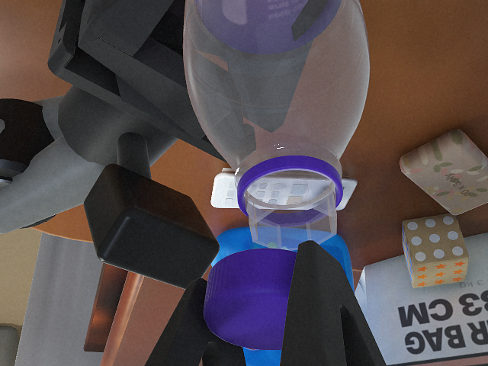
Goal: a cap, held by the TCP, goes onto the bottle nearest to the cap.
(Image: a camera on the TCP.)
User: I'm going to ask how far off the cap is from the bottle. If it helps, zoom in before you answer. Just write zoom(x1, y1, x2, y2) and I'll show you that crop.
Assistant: zoom(160, 136, 390, 366)
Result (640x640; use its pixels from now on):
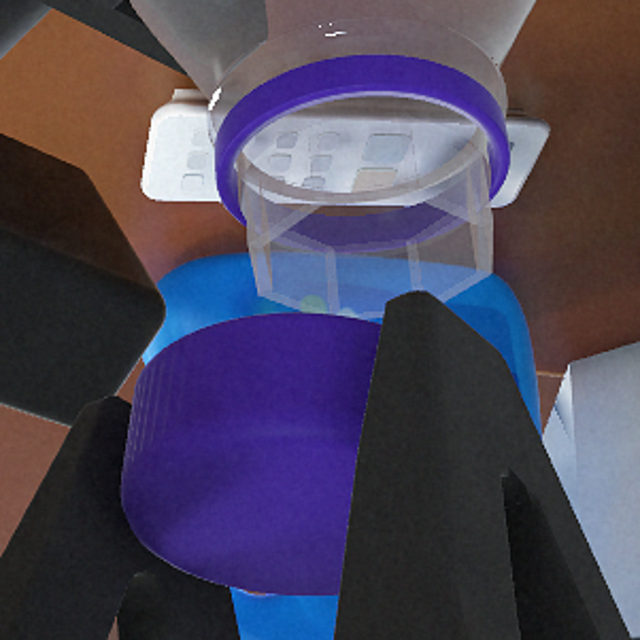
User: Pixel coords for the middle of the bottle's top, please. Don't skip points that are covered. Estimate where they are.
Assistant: (372, 260)
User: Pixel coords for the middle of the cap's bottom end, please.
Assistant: (302, 406)
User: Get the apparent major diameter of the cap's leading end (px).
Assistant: 339
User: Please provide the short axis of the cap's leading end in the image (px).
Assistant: 177
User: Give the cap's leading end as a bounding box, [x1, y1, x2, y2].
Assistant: [133, 310, 472, 487]
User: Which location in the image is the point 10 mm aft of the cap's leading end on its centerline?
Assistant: (300, 511)
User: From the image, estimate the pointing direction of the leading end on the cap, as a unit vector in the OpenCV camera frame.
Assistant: [0.04, -0.75, 0.66]
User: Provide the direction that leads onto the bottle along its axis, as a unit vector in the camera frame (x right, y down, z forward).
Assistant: [-0.04, -0.81, 0.59]
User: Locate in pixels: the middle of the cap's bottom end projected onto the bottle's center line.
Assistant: (389, 416)
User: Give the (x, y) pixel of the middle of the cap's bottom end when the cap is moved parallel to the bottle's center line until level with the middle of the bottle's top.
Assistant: (291, 248)
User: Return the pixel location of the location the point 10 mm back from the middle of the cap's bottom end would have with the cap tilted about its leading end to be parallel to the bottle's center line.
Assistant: (310, 515)
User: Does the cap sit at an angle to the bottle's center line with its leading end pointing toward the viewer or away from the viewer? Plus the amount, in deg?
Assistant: 5.4 deg away
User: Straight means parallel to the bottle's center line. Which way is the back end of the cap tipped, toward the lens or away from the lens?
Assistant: Toward the lens
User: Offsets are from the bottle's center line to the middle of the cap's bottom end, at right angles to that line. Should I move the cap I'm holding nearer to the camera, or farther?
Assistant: I should move it farther.
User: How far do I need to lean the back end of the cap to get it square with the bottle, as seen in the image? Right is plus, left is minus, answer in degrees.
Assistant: 4.3°
